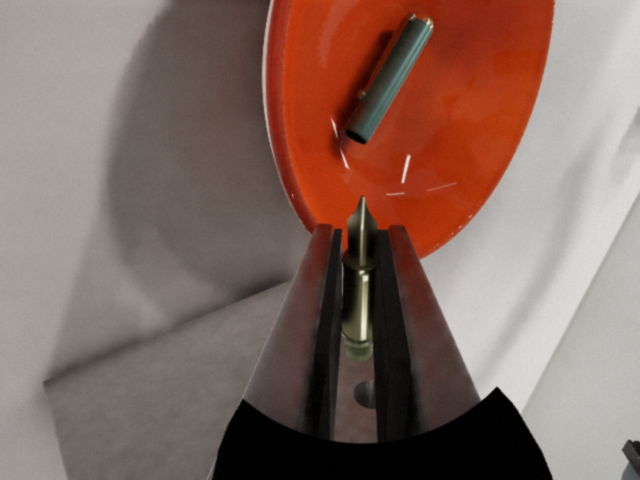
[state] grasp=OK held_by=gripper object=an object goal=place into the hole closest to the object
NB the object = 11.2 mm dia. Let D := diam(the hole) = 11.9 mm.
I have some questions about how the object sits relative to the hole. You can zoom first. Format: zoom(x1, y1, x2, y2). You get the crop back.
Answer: zoom(200, 190, 490, 480)
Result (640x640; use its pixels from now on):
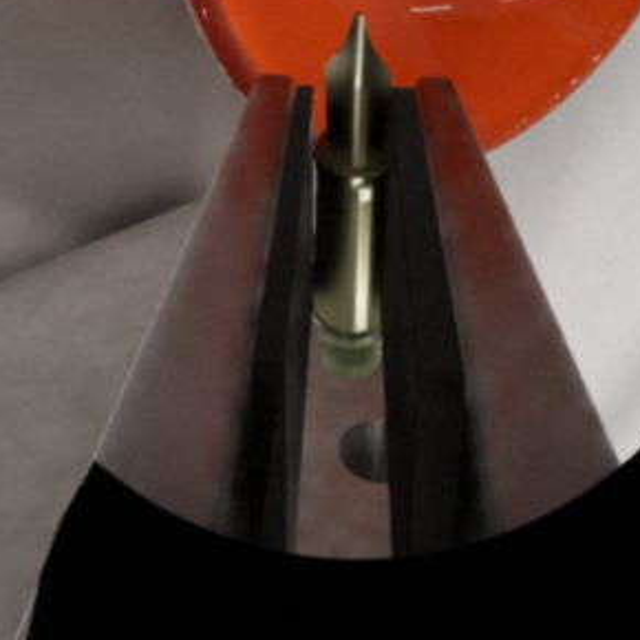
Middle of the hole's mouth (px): (378, 450)
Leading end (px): (349, 353)
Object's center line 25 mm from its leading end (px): (353, 241)
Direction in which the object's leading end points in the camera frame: [0.05, 0.71, 0.70]
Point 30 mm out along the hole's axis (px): (390, 291)
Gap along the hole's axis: 21.1 mm
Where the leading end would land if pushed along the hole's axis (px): (343, 462)
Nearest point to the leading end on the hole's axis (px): (386, 342)
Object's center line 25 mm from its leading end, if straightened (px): (358, 200)

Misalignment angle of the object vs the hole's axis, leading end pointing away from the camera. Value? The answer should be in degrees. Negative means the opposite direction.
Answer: 17

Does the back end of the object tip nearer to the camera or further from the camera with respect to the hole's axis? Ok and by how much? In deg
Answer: 17 degrees nearer

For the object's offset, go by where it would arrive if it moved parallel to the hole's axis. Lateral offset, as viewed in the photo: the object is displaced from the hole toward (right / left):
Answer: Left

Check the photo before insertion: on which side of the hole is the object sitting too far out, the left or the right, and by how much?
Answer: The left, 5.0 mm

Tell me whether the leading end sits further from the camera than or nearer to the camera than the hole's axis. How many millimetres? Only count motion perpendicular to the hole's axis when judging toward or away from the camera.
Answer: 2.9 mm nearer

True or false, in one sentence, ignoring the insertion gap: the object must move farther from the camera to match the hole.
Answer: True, it must move farther from the camera.
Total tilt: 17 degrees
